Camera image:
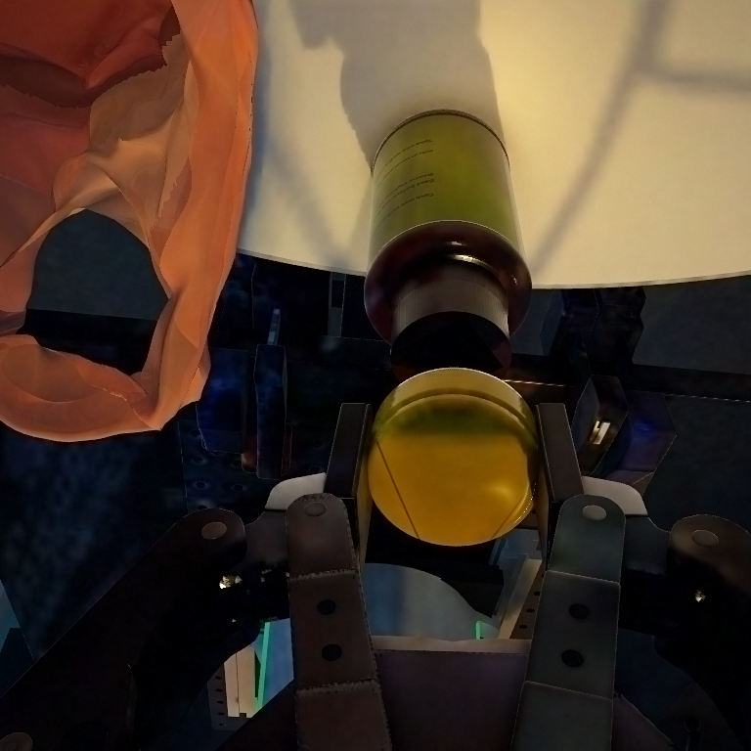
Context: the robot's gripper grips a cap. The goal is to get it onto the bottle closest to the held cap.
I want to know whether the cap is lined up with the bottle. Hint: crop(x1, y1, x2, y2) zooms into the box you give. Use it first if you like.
crop(260, 260, 550, 550)
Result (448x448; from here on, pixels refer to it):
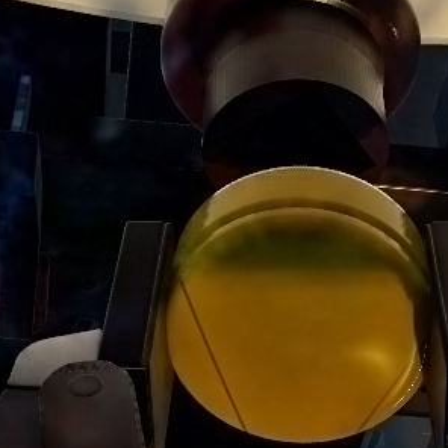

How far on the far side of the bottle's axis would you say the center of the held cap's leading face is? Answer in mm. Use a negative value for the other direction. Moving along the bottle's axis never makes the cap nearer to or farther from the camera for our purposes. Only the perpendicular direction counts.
-0.6

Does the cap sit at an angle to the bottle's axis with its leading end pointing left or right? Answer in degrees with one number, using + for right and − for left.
+2

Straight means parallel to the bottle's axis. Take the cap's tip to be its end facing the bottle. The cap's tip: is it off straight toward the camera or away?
Away, by 16°.

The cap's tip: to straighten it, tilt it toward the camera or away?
Toward, by 16°.
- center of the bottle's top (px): (295, 152)
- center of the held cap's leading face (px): (300, 280)
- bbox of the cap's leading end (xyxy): [173, 166, 430, 383]
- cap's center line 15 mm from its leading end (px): (298, 335)
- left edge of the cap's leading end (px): (173, 283)
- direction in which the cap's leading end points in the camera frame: [0.10, -0.46, 0.88]
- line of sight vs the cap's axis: 32 degrees
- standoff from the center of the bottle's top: 30.7 mm
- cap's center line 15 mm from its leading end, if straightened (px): (304, 355)
